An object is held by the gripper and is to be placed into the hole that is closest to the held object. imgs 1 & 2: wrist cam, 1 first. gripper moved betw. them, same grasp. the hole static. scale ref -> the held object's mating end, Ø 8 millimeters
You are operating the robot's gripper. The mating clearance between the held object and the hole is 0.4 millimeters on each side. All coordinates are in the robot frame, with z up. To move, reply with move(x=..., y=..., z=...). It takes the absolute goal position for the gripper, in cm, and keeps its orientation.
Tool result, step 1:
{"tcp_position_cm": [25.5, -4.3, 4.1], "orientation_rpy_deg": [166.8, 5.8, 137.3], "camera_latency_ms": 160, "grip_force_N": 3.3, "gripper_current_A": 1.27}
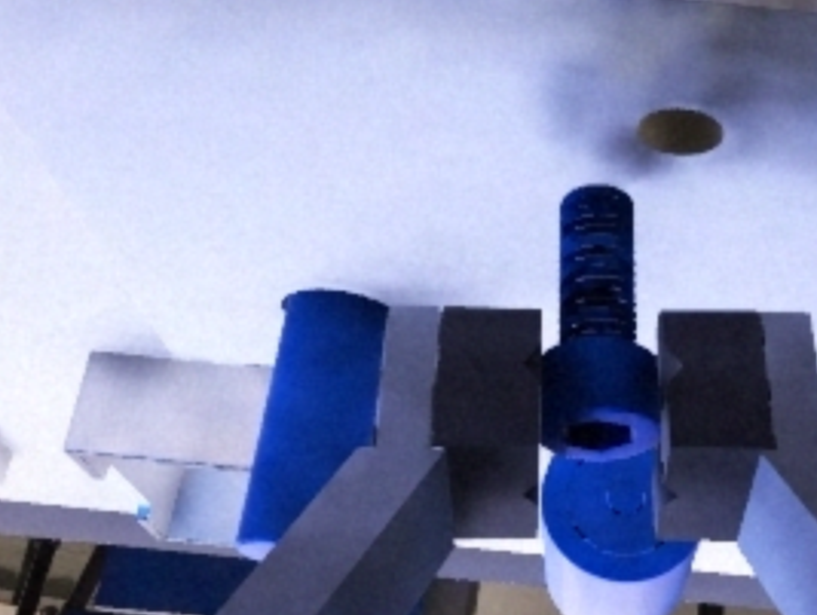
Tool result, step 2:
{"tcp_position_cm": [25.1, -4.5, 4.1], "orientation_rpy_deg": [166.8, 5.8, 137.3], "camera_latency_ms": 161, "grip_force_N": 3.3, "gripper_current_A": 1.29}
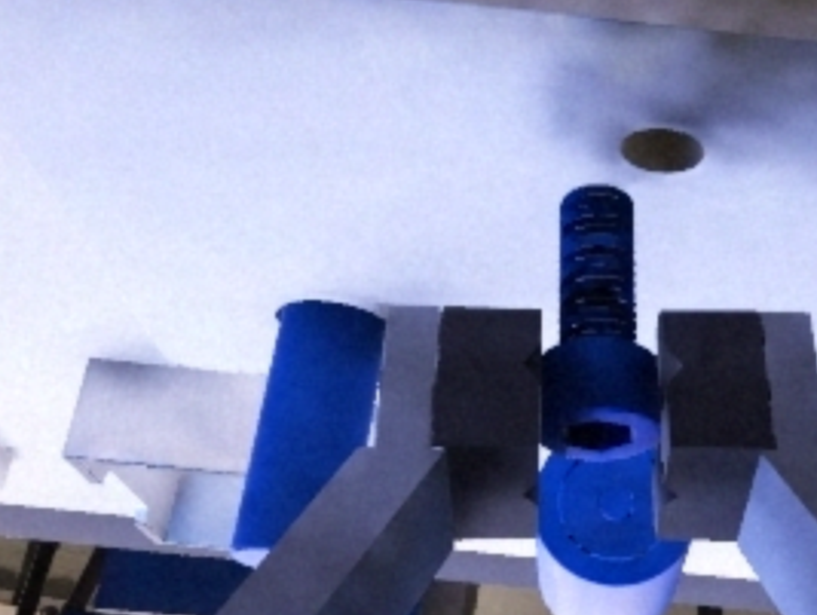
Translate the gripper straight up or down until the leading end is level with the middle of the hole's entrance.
move(x=25.1, y=-4.5, z=3.6)
